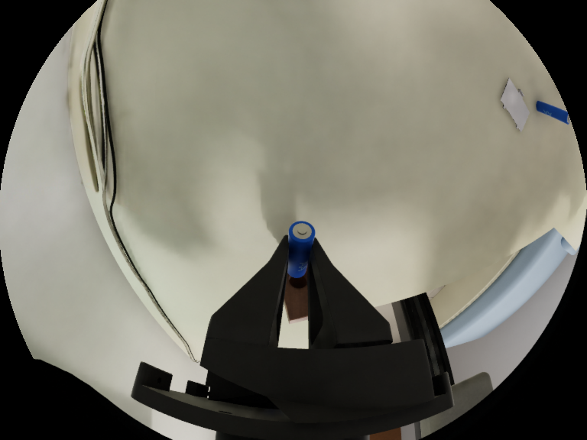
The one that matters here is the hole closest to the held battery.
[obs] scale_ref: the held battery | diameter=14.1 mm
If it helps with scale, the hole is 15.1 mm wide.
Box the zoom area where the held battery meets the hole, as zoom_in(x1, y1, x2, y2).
zoom_in(250, 210, 350, 310)
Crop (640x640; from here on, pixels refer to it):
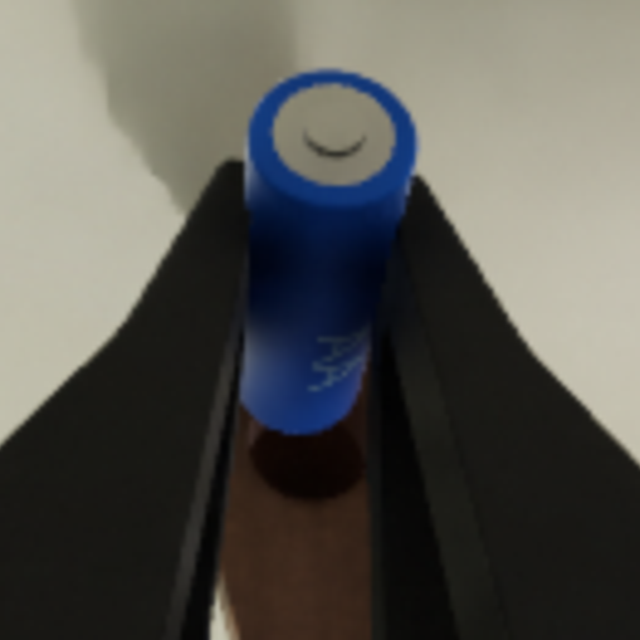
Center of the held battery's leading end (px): [296, 380]
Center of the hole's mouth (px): [311, 440]
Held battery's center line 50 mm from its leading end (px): [334, 127]
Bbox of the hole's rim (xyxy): [248, 381, 374, 501]
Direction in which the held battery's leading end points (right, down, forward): [-0.05, 0.62, 0.79]
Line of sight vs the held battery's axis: 24 deg
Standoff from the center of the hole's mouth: 9 mm
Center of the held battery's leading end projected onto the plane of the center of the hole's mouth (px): [293, 406]
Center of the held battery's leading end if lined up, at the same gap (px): [315, 416]

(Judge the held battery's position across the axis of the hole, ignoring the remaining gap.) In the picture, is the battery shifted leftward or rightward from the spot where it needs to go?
It's shifted leftward.

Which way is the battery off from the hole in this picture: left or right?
left

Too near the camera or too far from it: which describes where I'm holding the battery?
Too far from it.

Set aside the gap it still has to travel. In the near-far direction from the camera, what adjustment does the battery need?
Move it nearer the camera.

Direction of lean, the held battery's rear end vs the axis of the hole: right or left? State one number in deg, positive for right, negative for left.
0

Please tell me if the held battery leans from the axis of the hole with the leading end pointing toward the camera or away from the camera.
Toward

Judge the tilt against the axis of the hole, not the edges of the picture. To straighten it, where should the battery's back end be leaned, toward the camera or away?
It should be leaned toward the camera.
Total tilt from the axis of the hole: 4 deg
